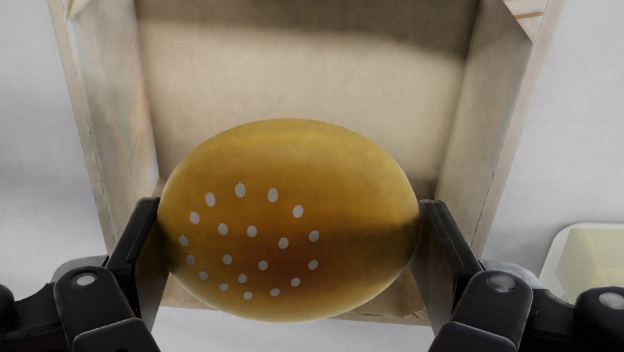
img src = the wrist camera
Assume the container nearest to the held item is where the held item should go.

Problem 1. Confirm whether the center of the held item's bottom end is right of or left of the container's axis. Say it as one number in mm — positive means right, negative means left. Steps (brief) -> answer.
Leading end at [287, 219], container at [289, 179]
Gap along the axis ≈ 25.8 mm
Pushed straight in, it lands at [292, 163]
Its miss has a component of 1.5 px right
Scale that way ≈ 3.21 px/mm
Offset = 1.5 / 3.21 = 0.5 mm
So: 0.5

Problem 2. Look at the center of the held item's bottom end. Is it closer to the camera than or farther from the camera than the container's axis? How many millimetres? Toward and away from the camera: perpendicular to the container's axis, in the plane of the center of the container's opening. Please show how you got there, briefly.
Leading end at [287, 219], container at [289, 179]
Gap along the axis ≈ 25.8 mm
Pushed straight in, it lands at [292, 163]
Its miss has a component of 16.0 px closer to the camera
Scale that way ≈ 2.58 px/mm
Offset = 16.0 / 2.58 = 6.2 mm
So: Closer, 6.2 mm

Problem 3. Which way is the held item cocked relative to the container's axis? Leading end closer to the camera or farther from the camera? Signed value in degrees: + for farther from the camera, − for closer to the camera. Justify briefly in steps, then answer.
If it were straight, the held item would be seen about 42° from end-on
It's seen about 44° from end-on
Its back end leans 44 - 42 = 2° farther from the camera, so its leading end points closer to the camera
So: -2

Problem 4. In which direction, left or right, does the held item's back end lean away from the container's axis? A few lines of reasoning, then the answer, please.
Leading end at [287, 219]
10 mm back along its center line: [287, 246]
If it were straight, that would be at [284, 244]
The difference has a component of 3.2 px right
At about 3.85 px/mm, that's 3.2 / 3.85 = 0.8 mm
Its back end leans asin(0.8 / 10) = 5° that way, so its leading end points left
So: Right

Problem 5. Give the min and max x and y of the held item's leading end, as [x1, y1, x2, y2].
[162, 115, 412, 297]

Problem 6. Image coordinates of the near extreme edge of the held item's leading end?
[298, 114]
